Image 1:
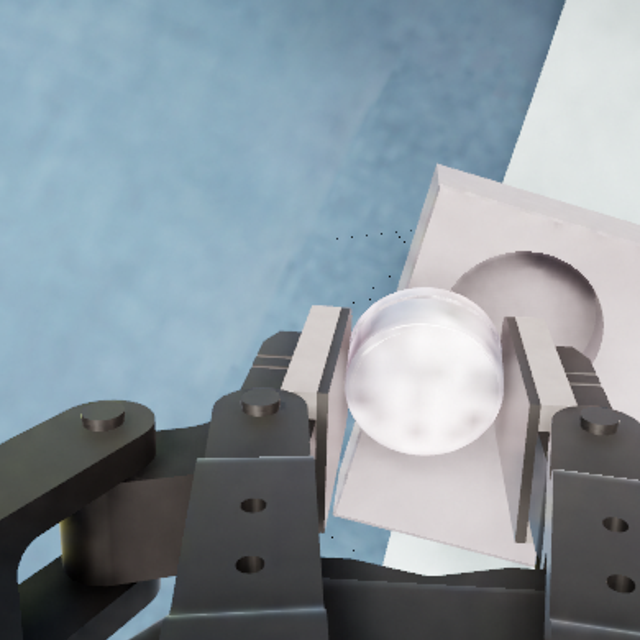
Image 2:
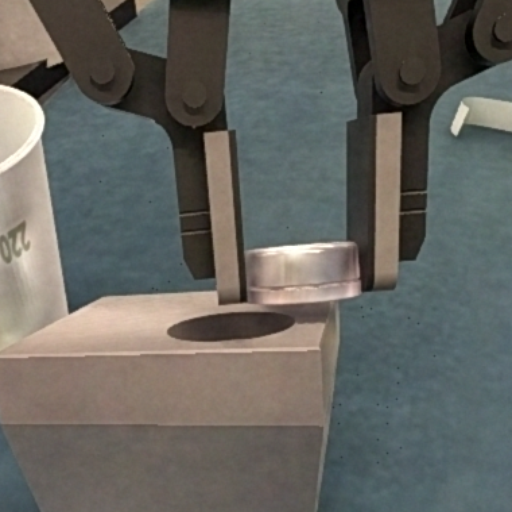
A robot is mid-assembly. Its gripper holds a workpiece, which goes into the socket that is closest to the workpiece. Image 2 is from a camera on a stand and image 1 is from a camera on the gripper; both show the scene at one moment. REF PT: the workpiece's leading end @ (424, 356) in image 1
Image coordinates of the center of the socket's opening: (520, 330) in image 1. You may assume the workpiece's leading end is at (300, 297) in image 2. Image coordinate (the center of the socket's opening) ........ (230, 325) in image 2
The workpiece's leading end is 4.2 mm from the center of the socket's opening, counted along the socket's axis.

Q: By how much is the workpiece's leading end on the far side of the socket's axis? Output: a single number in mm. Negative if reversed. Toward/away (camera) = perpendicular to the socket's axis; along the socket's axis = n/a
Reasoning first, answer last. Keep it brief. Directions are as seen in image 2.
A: Image 2: leading end at (300, 297), socket at (230, 325)
Image 1: leading end at (424, 356), socket at (520, 330)
Let g be the gap along the axis, d the offset away from image 2's camera, and s the offset to the right in image 2
s ≈ 17.0 mm
In image 2 it looks 5.1 mm out along the axis: 0.98 g + 0.22 d - 0.01 s = 5.1
In image 1 it looks 0.0 mm out along the axis: 0.4 g + 0.84 d - 0.38 s = 0.0
Solving: g = 4.1 mm, d = 5.7 mm
So: 5.7

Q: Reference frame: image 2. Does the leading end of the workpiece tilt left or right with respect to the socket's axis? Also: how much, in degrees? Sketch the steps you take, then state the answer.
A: Leading end at (300, 297)
10 mm back along its center line: (298, 255)
If it were straight, that would be at (298, 255)
The difference has a component of 0.1 px right
At about 4.32 px/mm, that's 0.1 / 4.32 = 0.0 mm
Its rear end leans asin(0.0 / 10) = 0° that way
So: 0°

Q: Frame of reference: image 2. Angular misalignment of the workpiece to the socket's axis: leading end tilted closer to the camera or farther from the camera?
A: Closer

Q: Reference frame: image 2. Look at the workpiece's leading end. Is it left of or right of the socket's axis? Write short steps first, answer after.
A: Leading end at (300, 297), socket at (230, 325)
Gap along the axis ≈ 4.2 mm
Pushed straight in, it lands at (301, 315)
Its miss has a component of 71.7 px right
Scale that way ≈ 4.22 px/mm
Offset = 71.7 / 4.22 = 17.0 mm
So: Right
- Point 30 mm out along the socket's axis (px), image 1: (542, 407)
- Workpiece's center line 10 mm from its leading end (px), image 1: (424, 386)
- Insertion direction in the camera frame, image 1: [0.00, -0.32, 0.95]
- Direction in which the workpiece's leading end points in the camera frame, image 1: [0.02, -0.42, 0.91]
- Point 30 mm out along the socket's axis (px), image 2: (220, 194)
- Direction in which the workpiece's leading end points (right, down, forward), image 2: [0.09, 0.98, 0.19]
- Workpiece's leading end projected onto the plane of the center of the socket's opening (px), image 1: (424, 346)
